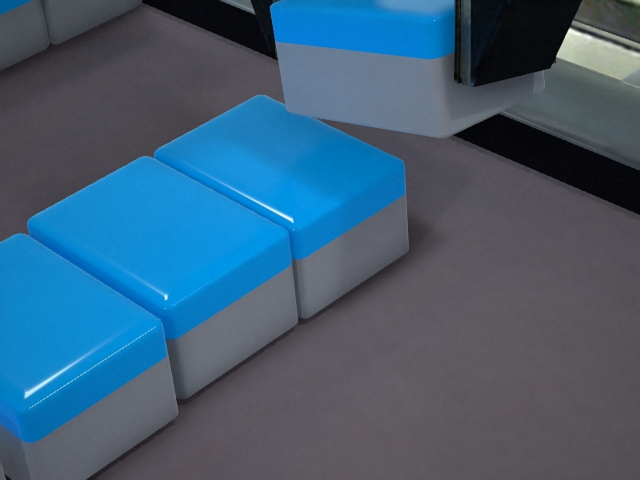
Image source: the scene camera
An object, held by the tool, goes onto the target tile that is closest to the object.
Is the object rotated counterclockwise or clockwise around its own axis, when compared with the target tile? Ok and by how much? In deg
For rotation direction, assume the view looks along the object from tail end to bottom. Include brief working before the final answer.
Across its bottom, its midline runs from (336, 91) to (499, 115)
Matched to the target tile, that would run from (338, 91) to (496, 116)
So it's rolled about 2° counterclockwise
So: Counterclockwise, 2°
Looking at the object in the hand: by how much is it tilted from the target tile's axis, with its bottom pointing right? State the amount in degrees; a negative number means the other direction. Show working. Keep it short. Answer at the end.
Bottom at (413, 103)
20 mm back along its center line: (402, 19)
If it were straight, that would be at (409, 26)
The difference has a component of 5.6 px left
At about 4.44 px/mm, that's 5.6 / 4.44 = 1.3 mm
Its tail end leans asin(1.3 / 20) = 4° that way, so its bottom points right
So: 4
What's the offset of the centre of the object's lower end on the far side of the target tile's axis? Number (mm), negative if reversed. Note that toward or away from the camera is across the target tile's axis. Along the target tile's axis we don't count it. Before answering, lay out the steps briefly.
Bottom at (413, 103), target tile at (276, 154)
Gap along the axis ≈ 10.0 mm
Pushed straight on, it lands at (415, 139)
Its miss has a component of 3.3 px away from the camera
Scale that way ≈ 2.26 px/mm
Offset = 3.3 / 2.26 = 1.5 mm
So: 1.5
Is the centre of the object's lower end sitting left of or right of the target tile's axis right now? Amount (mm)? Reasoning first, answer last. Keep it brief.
Bottom at (413, 103), target tile at (276, 154)
Gap along the axis ≈ 10.0 mm
Pushed straight on, it lands at (415, 139)
Its miss has a component of 139.6 px right
Scale that way ≈ 4.24 px/mm
Offset = 139.6 / 4.24 = 32.9 mm
So: Right, 32.9 mm
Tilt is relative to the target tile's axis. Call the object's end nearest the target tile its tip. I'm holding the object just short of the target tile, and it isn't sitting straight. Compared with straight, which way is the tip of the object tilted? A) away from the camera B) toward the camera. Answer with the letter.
B
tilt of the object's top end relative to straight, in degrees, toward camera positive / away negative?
-14°
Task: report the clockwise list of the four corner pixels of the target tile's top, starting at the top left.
(148, 149), (260, 89), (408, 158), (294, 229)
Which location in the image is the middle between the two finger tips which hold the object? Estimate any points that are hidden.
(409, 70)
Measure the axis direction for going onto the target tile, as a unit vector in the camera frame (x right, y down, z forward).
[0.08, 0.81, 0.58]
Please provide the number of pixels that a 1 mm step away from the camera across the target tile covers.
2.3
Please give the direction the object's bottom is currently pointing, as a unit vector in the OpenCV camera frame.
[0.14, 0.92, 0.37]
